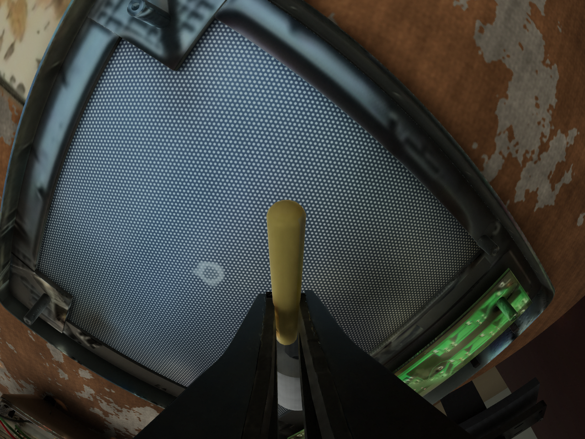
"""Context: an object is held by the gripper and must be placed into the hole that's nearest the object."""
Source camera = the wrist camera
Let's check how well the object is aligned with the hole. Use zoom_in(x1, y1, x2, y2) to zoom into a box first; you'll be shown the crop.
zoom_in(210, 250, 330, 370)
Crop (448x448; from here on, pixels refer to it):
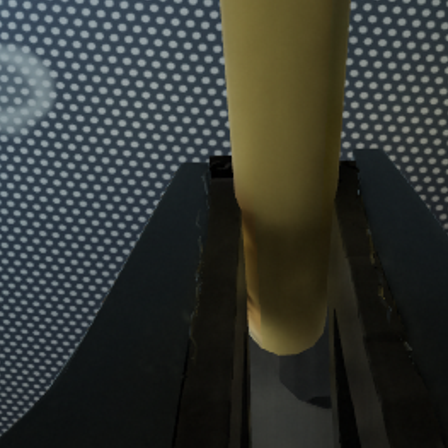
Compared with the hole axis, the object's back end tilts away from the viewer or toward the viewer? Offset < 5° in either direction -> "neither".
toward
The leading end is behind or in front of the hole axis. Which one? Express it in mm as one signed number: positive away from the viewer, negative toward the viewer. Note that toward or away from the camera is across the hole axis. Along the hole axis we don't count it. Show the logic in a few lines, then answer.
Leading end at [286, 325], hole at [333, 353]
Gap along the axis ≈ 5.9 mm
Pushed straight in, it lands at [287, 352]
Its miss has a component of 1.2 px away from the viewer
Scale that way ≈ 8.21 px/mm
Offset = 1.2 / 8.21 = 0.1 mm
Answer: 0.1
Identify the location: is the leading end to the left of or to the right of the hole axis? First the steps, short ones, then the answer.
Leading end at [286, 325], hole at [333, 353]
Gap along the axis ≈ 5.9 mm
Pushed straight in, it lands at [287, 352]
Its miss has a component of 45.9 px to the left
Scale that way ≈ 9.53 px/mm
Offset = 45.9 / 9.53 = 4.8 mm
Answer: left
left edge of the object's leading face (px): [249, 325]
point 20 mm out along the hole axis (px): [335, 252]
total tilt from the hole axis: 8°
